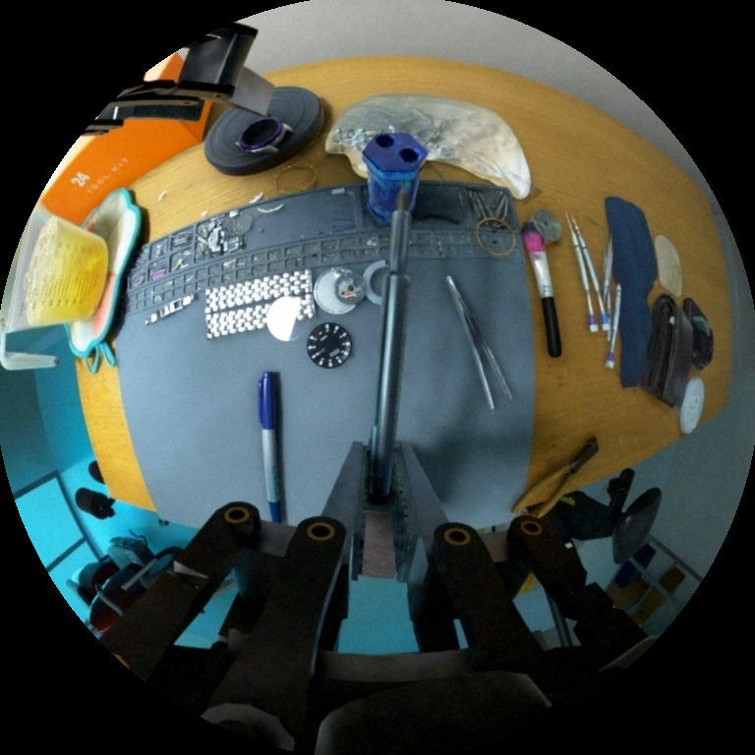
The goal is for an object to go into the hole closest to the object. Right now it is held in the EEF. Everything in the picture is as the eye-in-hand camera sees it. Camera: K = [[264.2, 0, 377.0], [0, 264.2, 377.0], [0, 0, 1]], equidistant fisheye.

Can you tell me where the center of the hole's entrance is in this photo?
(377, 496)
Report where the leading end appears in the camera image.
(377, 490)
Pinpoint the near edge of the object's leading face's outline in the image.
(377, 497)
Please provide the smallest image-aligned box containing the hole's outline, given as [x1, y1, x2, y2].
[362, 488, 392, 505]
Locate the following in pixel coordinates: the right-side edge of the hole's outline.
(392, 497)
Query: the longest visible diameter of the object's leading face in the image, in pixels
23
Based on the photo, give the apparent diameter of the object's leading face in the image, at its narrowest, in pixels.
13
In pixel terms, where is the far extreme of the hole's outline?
(378, 489)
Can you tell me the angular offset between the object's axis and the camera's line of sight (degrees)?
55
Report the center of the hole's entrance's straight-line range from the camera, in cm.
12.8 cm
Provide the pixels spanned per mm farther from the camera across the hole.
1.2
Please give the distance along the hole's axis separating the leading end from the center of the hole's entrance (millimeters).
2.4
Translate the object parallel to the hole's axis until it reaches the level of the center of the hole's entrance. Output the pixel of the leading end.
(377, 494)
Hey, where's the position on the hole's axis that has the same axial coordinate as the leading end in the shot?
(377, 492)
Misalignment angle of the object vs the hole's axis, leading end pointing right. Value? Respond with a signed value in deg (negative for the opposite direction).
0
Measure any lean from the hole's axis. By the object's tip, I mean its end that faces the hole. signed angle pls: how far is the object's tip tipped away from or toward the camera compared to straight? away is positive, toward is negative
+2°
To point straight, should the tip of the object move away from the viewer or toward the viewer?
toward
